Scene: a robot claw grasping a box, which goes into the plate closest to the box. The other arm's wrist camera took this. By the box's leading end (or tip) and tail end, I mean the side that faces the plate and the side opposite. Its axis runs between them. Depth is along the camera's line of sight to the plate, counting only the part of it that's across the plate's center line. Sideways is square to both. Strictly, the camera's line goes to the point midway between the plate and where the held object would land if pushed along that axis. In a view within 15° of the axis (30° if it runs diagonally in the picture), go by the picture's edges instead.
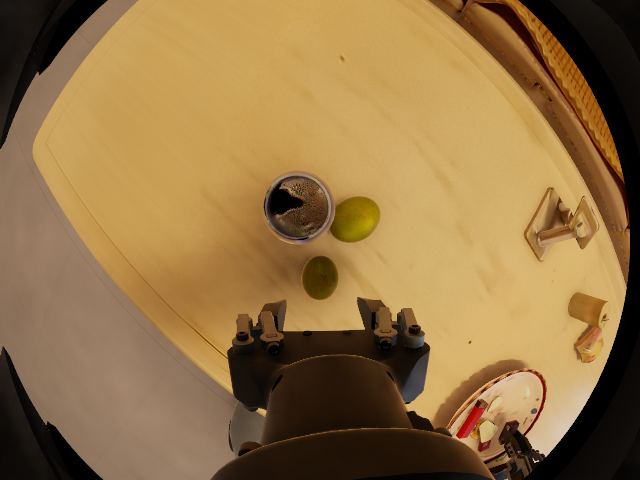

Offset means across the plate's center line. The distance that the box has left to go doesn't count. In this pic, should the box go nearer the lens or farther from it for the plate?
Nearer
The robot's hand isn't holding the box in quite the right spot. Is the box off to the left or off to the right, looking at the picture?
It's off to the right.
